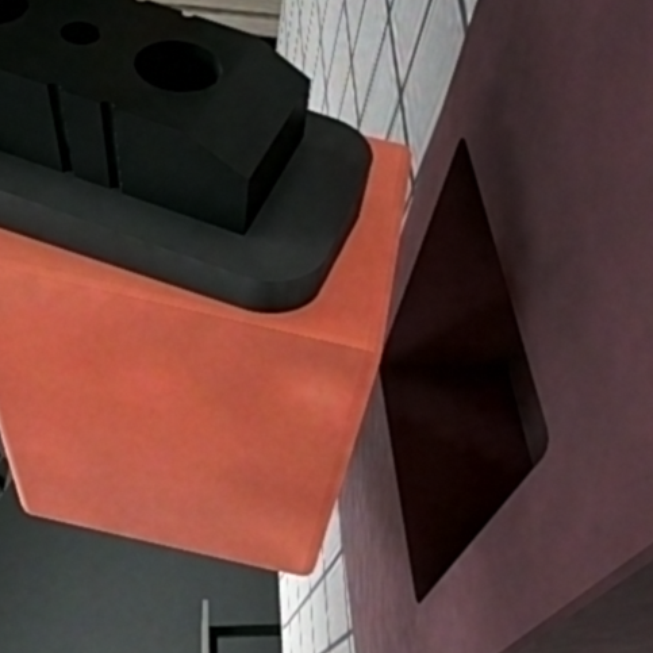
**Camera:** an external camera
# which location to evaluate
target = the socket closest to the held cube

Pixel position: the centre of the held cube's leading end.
(361,372)

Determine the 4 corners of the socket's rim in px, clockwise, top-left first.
(462,129), (552,446), (416,607), (377,363)

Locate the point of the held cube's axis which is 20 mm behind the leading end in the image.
(188,332)

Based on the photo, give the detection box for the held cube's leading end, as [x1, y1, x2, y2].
[311, 141, 416, 583]

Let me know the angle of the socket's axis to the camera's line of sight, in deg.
70°

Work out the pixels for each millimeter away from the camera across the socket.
2.9

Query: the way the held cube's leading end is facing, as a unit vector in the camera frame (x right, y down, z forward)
[0.97, 0.22, 0.00]

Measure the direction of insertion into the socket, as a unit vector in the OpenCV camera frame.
[0.99, -0.01, 0.14]

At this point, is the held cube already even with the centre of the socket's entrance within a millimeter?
no

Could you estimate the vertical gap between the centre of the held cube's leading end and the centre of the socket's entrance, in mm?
10 mm

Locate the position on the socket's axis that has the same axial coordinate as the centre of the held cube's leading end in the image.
(357,390)

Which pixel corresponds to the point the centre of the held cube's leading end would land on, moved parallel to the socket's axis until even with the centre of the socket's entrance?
(443,373)

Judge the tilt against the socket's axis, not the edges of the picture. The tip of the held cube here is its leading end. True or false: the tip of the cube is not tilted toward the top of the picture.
True

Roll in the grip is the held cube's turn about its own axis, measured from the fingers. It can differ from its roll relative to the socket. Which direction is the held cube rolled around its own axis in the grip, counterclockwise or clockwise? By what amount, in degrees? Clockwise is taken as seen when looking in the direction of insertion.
counterclockwise, 7°

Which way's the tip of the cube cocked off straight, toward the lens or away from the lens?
Toward

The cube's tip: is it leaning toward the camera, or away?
toward

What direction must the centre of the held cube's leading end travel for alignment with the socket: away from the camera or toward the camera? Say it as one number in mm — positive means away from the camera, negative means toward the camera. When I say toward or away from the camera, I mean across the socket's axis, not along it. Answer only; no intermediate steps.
2

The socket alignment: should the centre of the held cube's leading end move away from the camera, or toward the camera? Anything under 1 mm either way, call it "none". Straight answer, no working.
away

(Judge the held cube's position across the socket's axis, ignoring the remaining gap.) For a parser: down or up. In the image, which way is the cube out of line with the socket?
up

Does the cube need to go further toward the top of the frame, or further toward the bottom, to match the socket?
Further toward the bottom

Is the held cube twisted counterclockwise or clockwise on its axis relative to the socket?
counterclockwise
